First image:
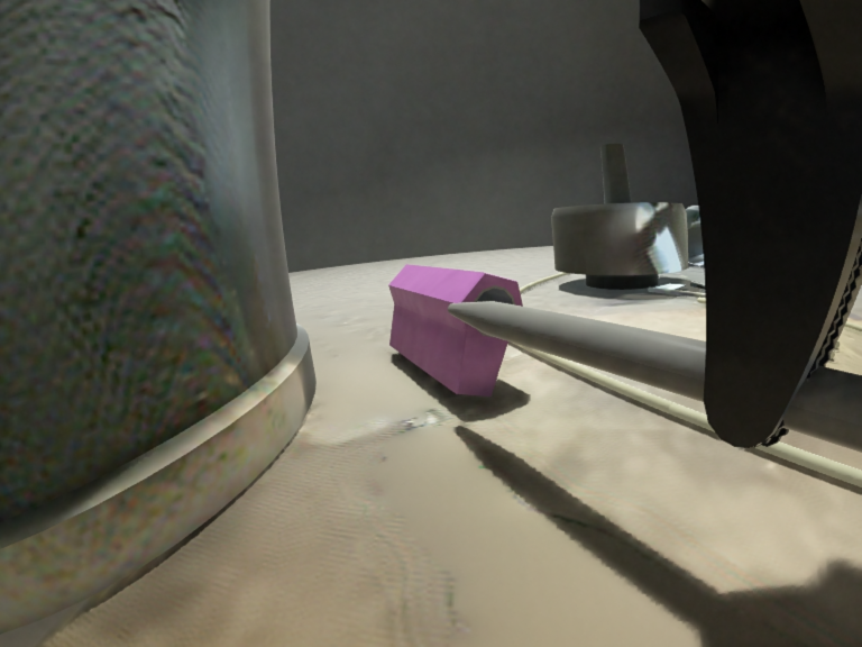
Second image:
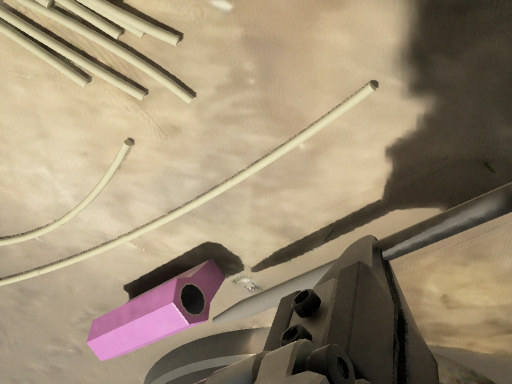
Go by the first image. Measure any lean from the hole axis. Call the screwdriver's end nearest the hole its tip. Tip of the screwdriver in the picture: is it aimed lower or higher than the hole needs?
lower
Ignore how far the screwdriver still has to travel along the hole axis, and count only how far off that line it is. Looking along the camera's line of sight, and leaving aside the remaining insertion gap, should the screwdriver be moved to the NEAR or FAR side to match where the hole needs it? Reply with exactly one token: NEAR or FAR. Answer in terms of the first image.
FAR
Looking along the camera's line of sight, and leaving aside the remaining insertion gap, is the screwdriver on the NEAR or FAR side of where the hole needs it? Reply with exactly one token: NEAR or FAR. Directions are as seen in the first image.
NEAR
